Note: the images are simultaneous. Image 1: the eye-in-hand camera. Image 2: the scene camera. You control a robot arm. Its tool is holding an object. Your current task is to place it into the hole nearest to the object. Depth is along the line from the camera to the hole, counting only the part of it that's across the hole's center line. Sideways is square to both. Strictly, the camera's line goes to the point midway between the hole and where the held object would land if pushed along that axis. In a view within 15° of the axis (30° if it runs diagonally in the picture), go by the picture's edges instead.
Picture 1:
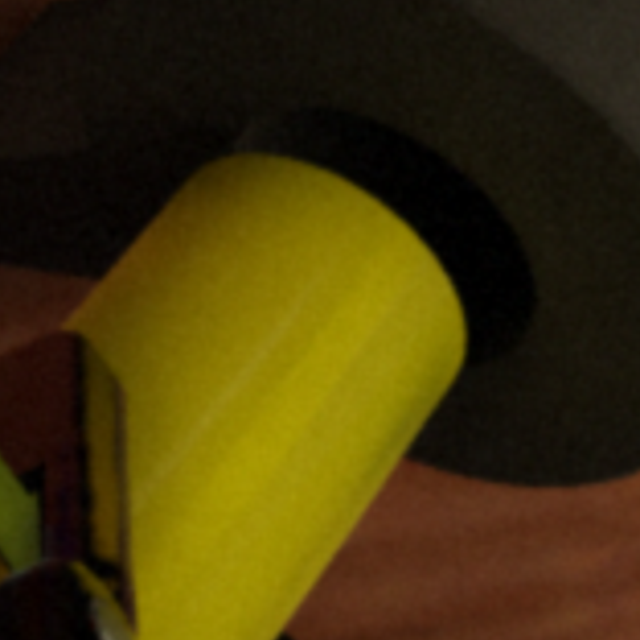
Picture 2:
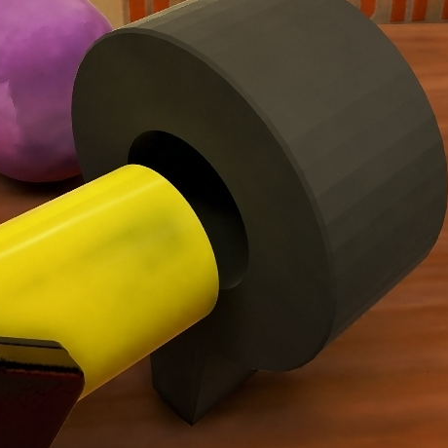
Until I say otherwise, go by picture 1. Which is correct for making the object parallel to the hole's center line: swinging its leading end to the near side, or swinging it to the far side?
near side
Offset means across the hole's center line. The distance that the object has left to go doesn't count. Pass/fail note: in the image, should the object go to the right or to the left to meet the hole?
To the right
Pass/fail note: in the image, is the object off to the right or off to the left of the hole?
Off to the left
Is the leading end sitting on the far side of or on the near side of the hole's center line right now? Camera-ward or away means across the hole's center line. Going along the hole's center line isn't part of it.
far side
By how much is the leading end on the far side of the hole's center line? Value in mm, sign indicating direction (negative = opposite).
3.1
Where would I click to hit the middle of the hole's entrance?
(378, 241)
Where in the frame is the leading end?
(318, 281)
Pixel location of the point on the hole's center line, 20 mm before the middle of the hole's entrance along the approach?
(262, 402)
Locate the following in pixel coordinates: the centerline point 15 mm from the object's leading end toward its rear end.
(231, 397)
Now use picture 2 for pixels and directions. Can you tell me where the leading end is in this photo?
(162, 242)
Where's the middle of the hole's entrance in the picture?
(184, 212)
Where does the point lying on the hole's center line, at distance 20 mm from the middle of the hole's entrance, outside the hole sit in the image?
(92, 269)
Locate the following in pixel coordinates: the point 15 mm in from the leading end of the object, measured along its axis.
(91, 281)
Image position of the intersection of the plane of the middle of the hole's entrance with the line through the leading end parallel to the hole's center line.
(184, 228)
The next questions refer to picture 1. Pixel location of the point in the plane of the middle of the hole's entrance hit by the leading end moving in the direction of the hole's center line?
(347, 242)
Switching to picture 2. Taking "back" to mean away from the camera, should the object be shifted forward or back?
forward
